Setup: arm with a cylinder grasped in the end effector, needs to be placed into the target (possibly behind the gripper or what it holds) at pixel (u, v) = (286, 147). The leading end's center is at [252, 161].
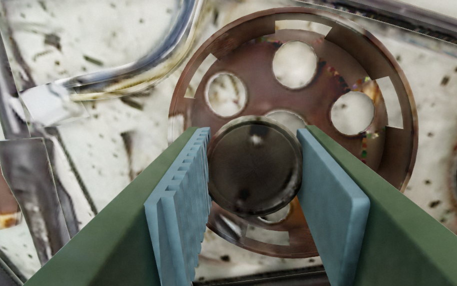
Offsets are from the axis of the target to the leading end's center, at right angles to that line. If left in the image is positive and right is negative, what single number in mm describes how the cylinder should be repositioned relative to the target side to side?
-12.2 mm

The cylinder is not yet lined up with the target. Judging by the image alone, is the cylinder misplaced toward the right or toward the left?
Toward the left

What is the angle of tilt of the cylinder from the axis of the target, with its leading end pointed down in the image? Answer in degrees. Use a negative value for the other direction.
-1.3

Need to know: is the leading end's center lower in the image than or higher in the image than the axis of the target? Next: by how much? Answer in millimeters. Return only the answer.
lower, 2.9 mm

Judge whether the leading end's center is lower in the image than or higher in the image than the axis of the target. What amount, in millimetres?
lower, 2.9 mm
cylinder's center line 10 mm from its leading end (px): [253, 169]
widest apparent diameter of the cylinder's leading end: 92 px
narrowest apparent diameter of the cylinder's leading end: 87 px
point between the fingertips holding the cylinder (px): [252, 159]
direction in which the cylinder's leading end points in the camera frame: [-0.04, -0.25, 0.97]

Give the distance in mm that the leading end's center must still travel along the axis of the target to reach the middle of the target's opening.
Hard to tell from nearly end-on: about 7 to 18 mm. A look from the side would settle it.
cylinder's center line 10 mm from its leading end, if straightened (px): [249, 168]
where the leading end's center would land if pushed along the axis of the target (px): [256, 154]
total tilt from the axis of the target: 7.8 degrees
